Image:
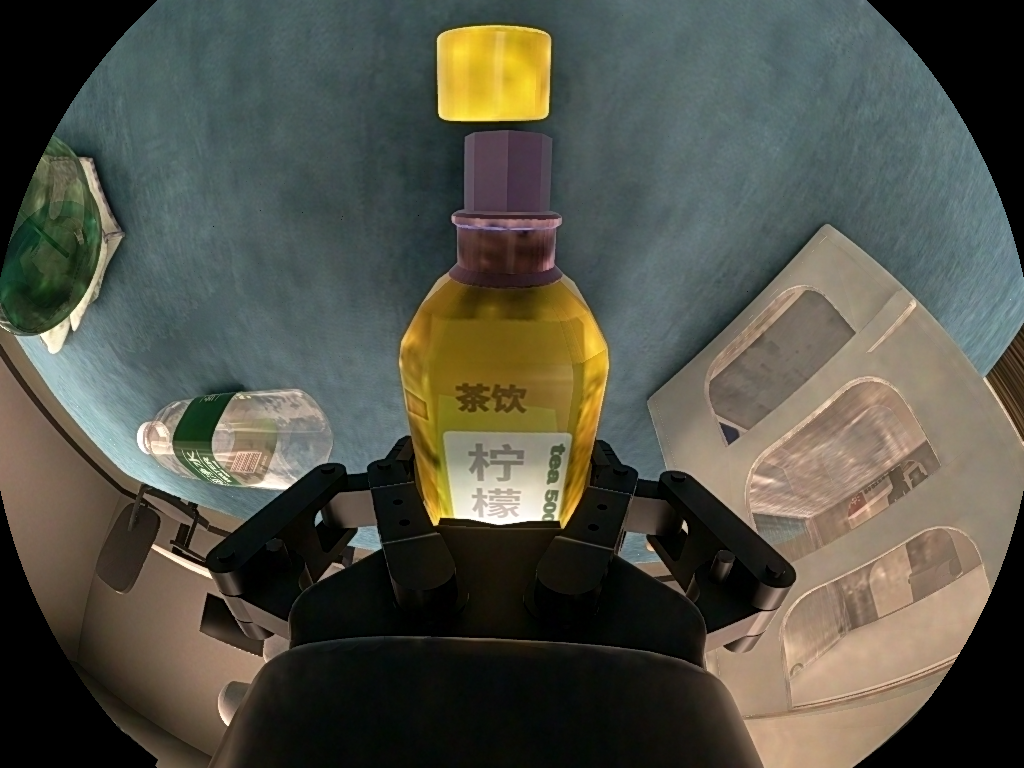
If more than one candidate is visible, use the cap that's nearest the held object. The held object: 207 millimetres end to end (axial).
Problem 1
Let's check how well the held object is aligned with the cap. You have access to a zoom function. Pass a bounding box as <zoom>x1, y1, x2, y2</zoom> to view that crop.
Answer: <zoom>320, 10, 680, 370</zoom>
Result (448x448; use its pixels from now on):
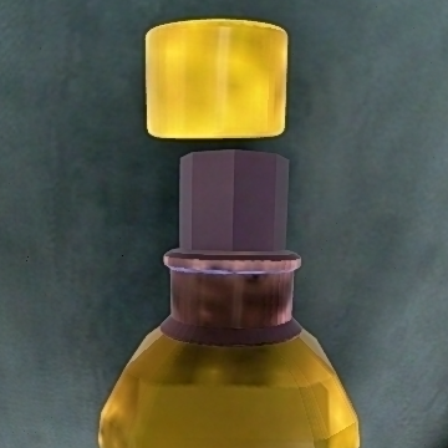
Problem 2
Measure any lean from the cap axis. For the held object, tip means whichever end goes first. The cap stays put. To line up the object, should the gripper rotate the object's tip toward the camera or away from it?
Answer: Rotate the tip 15° toward the camera.
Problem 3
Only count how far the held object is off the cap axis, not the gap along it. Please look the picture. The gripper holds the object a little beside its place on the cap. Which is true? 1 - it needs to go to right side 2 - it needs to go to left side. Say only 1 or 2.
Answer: 2
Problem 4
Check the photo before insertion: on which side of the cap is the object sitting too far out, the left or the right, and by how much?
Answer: The right, 4.2 mm
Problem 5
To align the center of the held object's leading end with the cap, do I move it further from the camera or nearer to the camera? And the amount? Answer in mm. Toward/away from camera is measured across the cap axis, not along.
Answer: Can't tell exactly from this view: probably between 5.0 mm nearer and 10.0 mm further. I'd look again from closer, or from another side.
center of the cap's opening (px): (215, 132)
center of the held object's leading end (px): (234, 156)
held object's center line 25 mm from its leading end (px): (232, 260)
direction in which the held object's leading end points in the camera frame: [0.02, -0.85, -0.53]
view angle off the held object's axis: 83°
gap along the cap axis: 5.8 mm
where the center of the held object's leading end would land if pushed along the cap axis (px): (235, 132)
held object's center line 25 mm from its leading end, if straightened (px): (233, 254)
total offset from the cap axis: 4.2 mm
